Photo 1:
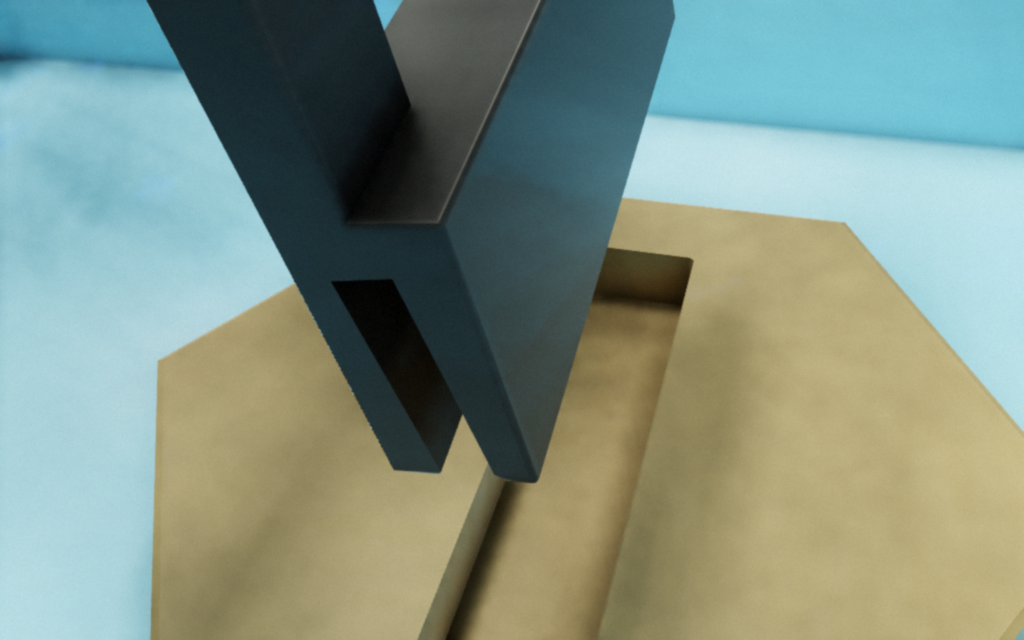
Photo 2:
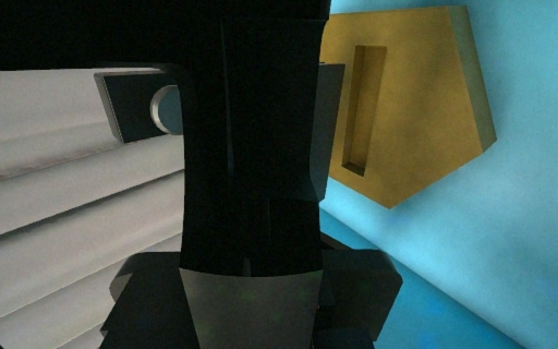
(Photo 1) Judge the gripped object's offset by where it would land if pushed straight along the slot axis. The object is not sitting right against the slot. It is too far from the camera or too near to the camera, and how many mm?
Too far from the camera, by 2 mm.
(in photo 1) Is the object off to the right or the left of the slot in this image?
The left
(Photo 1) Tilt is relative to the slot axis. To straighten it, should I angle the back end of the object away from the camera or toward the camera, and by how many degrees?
Away from the camera, 4 degrees
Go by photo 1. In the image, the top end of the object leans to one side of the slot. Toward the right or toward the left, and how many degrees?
Toward the left, 10°
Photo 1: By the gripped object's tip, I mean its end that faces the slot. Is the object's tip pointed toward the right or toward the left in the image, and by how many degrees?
Toward the right, 10°
